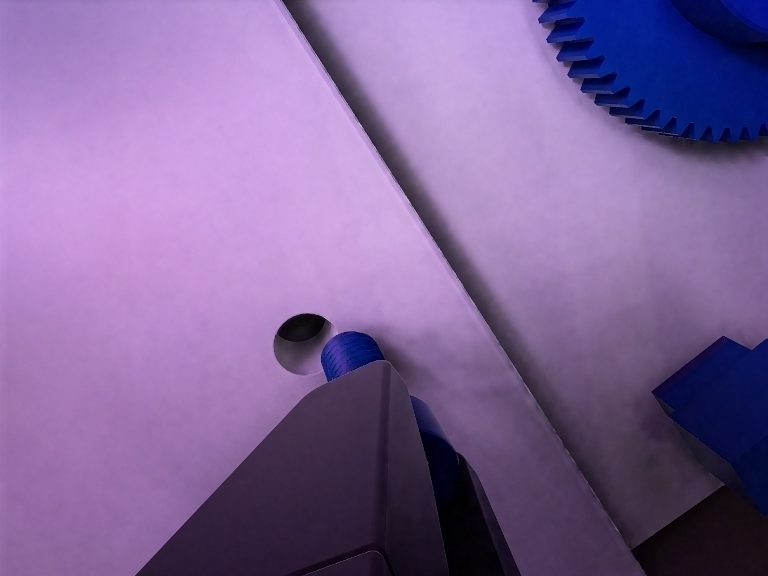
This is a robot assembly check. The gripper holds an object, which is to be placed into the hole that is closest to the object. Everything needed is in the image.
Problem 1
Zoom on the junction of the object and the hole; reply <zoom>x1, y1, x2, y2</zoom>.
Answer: <zoom>230, 220, 450, 440</zoom>
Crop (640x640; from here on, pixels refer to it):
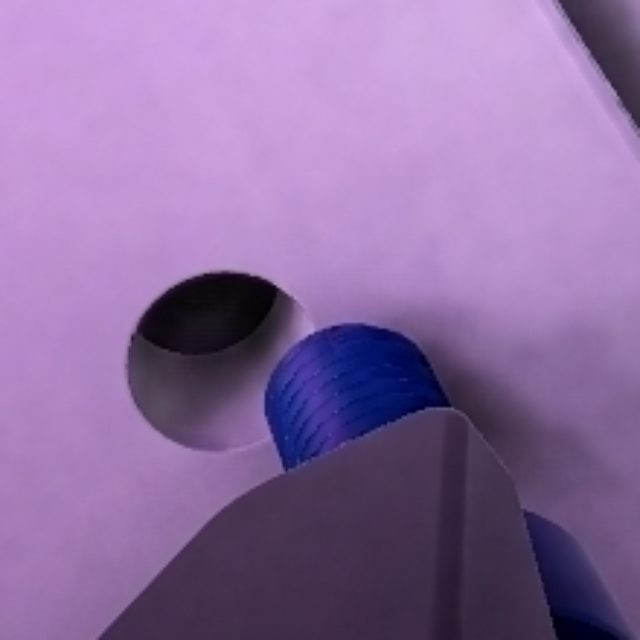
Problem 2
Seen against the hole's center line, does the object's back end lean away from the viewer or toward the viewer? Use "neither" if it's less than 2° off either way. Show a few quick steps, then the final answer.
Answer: If it were straight, the object would be seen about 23° from end-on
It's seen about 30° from end-on
Its back end leans 30 - 23 = 7° away from the viewer, so its leading end points toward the viewer
=> Away
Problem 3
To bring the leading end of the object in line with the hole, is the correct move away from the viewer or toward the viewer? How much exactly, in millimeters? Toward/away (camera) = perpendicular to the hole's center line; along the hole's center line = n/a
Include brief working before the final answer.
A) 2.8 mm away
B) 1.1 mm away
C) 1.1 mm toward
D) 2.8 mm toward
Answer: Leading end at (348, 394), hole at (223, 363)
Gap along the axis ≈ 2.3 mm
Pushed straight in, it lands at (341, 377)
Its miss has a component of 54.9 px away from the viewer
Scale that way ≈ 19.32 px/mm
Offset = 54.9 / 19.32 = 2.8 mm
=> D
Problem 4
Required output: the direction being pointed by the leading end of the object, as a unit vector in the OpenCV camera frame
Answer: [-0.25, -0.38, 0.89]
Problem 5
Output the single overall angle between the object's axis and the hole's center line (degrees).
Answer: 8°
